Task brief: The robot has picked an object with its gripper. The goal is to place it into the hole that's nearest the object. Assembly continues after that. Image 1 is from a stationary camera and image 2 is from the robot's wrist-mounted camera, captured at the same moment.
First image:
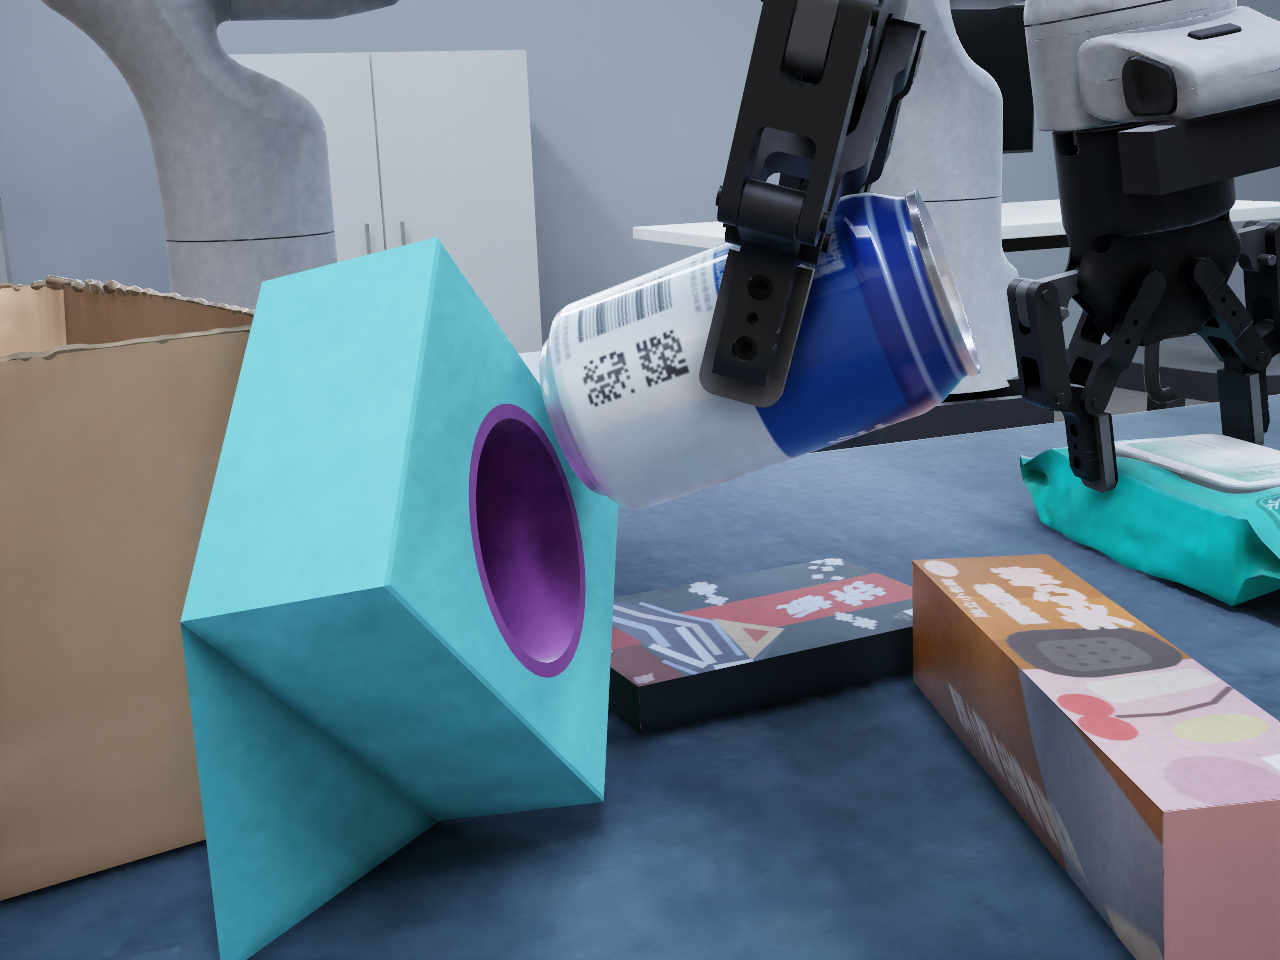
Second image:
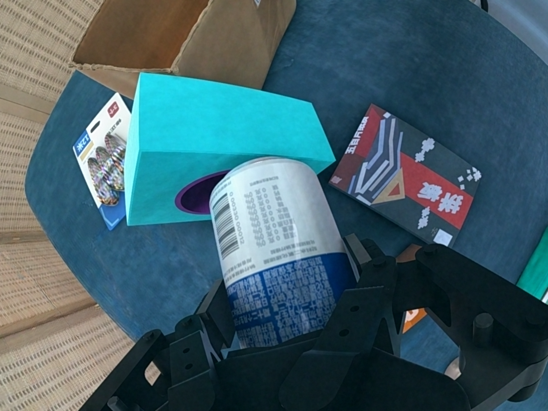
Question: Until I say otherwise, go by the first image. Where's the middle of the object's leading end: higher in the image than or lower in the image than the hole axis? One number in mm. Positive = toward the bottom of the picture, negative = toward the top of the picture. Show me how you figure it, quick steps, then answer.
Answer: Leading end at (577, 417), hole at (531, 539)
Gap along the axis ≈ 10.8 mm
Pushed straight in, it lands at (543, 424)
Its miss has a component of 110.3 px toward the top of the picture
Scale that way ≈ 3.45 px/mm
Offset = 110.3 / 3.45 = 32.0 mm
=> -32.0

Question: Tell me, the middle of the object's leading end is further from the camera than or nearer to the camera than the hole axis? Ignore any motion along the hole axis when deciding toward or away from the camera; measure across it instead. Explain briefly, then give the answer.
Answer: The first image: leading end at (577, 417), hole at (531, 539)
The second image: leading end at (260, 181), hole at (227, 194)
Let g be the gap along the axis, d the offset away from the first image's camera, and s the offset downward in the first image
s ≈ -31.9 mm
In the first image it looks 19.4 mm out along the axis: 0.92 g + 0.39 d + 0.02 s = 19.4
In the second image it looks 20.4 mm across the axis (right is positive): 0.99 d + 0.16 s = 20.4
Solving: g = 10.9 mm, d = 25.8 mm
=> further

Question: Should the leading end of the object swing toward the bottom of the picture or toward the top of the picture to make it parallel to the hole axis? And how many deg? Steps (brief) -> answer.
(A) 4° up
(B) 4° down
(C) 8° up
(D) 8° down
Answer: Leading end at (577, 417)
50 mm back along its center line: (732, 360)
If it were straight, that would be at (738, 384)
The difference has a component of 24.6 px toward the top of the picture
At about 3.51 px/mm, that's 24.6 / 3.51 = 7.0 mm
Its tail end leans asin(7.0 / 50) = 8° that way, so its leading end points toward the bottom of the picture
=> C
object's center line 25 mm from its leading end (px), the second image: (271, 219)
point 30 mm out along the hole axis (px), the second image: (237, 234)
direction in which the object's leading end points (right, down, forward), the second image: [-0.26, -0.87, 0.42]
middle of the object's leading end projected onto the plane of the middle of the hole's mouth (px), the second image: (256, 166)

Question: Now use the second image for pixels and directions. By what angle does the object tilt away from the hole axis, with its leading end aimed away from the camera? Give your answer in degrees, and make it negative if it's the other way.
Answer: 8

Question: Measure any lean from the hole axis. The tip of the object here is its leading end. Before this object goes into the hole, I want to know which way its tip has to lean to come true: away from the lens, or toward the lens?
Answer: Toward the lens
